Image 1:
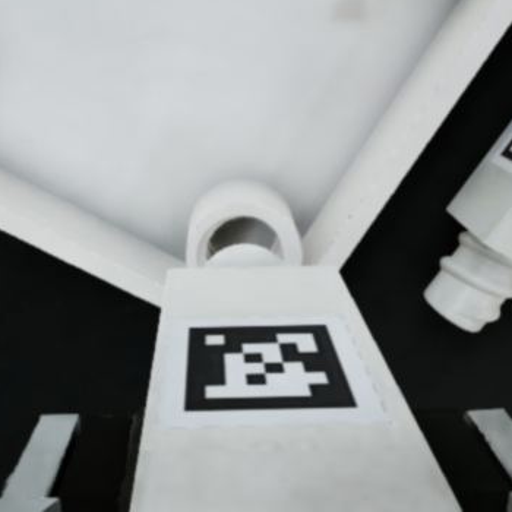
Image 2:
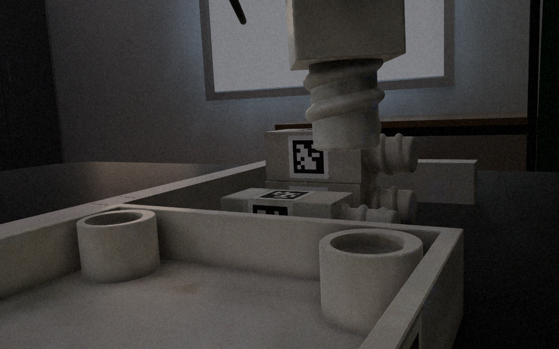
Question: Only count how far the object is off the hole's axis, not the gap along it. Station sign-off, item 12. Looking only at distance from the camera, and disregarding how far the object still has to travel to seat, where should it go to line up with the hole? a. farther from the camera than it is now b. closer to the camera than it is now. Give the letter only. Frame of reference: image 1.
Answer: a

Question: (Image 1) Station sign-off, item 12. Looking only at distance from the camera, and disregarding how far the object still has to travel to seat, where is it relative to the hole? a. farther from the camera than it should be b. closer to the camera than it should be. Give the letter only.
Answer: b

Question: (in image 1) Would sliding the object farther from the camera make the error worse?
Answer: No
